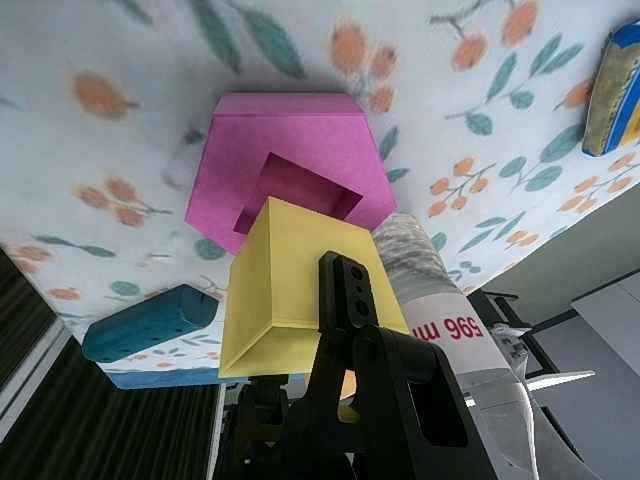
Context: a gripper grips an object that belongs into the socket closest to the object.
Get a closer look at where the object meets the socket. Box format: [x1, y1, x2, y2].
[180, 100, 490, 410]
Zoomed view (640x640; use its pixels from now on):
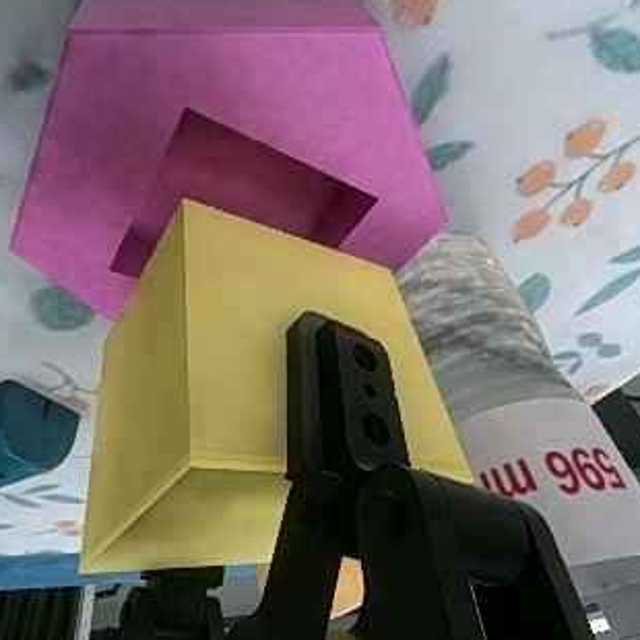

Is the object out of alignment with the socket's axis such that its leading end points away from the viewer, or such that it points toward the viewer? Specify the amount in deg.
Toward, 3°

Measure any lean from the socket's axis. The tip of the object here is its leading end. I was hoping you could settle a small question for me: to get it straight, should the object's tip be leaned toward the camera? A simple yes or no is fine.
No

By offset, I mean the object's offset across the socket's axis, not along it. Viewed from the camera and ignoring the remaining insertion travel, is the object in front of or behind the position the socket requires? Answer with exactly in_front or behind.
behind

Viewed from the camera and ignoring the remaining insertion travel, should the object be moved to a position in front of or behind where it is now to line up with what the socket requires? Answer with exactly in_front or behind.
in_front

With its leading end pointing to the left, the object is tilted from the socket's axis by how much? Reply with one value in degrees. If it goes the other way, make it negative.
1

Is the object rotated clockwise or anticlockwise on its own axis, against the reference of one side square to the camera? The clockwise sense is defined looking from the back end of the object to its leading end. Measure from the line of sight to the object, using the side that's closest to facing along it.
Clockwise

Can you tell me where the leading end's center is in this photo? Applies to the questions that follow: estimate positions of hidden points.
(244, 307)

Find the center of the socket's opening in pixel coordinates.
(241, 235)

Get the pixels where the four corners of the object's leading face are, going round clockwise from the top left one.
(184, 195), (390, 269), (280, 374), (103, 342)

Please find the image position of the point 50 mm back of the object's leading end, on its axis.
(261, 454)

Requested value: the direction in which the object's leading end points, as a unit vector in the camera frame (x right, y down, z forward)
[-0.15, -0.76, 0.63]

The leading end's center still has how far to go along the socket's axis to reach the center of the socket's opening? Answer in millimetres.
26.0 mm

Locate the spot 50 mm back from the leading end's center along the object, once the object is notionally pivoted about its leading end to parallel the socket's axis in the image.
(258, 450)

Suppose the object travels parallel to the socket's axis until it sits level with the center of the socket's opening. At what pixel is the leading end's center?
(239, 254)

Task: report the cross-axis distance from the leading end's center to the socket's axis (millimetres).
9.2 mm
